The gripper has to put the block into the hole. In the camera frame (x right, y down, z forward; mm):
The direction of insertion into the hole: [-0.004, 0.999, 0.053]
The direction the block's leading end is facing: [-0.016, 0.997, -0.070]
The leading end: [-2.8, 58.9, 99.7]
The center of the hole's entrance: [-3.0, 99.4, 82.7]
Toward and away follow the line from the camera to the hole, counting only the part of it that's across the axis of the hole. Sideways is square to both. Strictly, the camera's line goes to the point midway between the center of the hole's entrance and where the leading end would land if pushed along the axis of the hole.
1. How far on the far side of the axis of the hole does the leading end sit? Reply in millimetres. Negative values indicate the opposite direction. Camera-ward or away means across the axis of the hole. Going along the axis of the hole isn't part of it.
19.1
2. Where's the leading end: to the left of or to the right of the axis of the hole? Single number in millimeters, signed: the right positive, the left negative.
0.7
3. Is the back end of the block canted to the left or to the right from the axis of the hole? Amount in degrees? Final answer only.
right, 1°
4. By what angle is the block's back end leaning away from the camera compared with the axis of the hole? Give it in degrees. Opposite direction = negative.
7
